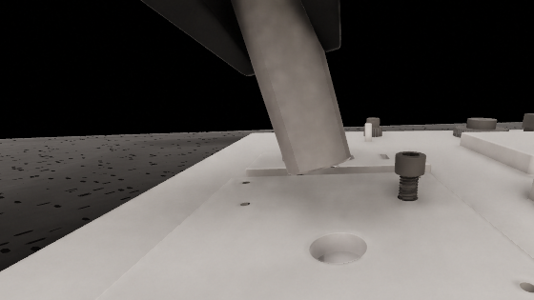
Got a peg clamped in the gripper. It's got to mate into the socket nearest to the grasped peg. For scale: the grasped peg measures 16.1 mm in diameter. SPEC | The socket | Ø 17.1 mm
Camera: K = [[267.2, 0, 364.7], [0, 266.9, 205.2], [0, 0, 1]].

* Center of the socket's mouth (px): (338, 246)
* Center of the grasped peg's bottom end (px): (320, 166)
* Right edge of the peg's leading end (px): (351, 158)
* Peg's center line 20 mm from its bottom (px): (295, 81)
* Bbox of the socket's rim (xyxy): [309, 232, 366, 263]
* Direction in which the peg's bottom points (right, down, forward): [0.23, 0.93, 0.29]
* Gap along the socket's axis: 26 mm
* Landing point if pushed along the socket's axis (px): (325, 254)
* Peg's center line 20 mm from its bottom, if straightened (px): (314, 77)
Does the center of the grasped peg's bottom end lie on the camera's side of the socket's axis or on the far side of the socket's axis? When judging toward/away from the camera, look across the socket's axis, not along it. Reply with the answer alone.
Camera's side
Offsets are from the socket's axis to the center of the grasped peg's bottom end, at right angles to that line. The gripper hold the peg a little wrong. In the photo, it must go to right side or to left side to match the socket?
Right side
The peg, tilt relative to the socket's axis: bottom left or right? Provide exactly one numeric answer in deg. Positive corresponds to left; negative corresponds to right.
-13
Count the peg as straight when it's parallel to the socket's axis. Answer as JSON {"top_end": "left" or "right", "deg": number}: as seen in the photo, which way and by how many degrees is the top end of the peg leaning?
{"top_end": "left", "deg": 13}
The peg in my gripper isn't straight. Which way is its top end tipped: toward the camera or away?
Away from the camera.
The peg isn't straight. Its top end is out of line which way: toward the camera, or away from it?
away
